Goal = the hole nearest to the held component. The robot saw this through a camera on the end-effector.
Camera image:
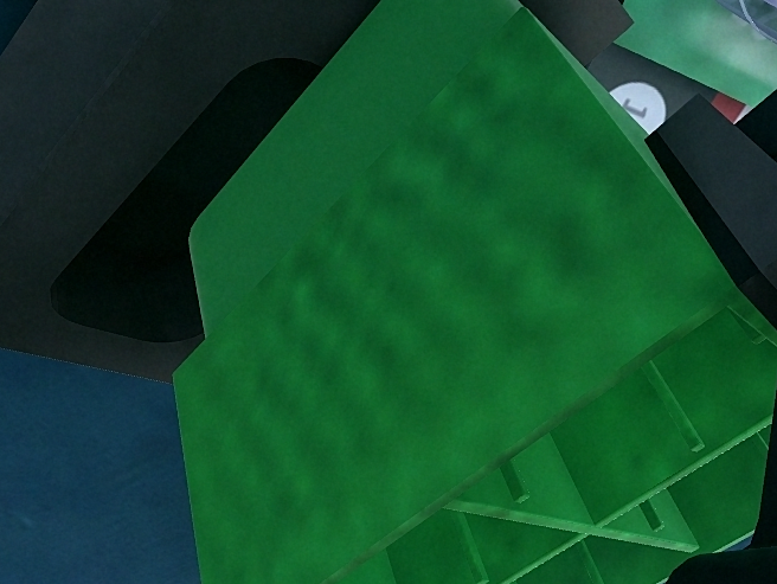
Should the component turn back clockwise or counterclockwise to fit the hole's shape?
clockwise
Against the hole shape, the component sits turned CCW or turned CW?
CCW
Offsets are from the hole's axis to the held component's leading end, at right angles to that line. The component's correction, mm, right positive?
-23.2 mm
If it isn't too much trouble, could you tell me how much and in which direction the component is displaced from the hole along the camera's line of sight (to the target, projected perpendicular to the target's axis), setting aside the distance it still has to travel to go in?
8.2 mm toward the camera
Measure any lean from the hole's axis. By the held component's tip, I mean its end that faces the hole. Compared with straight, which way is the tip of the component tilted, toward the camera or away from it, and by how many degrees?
Away from the camera, 5°
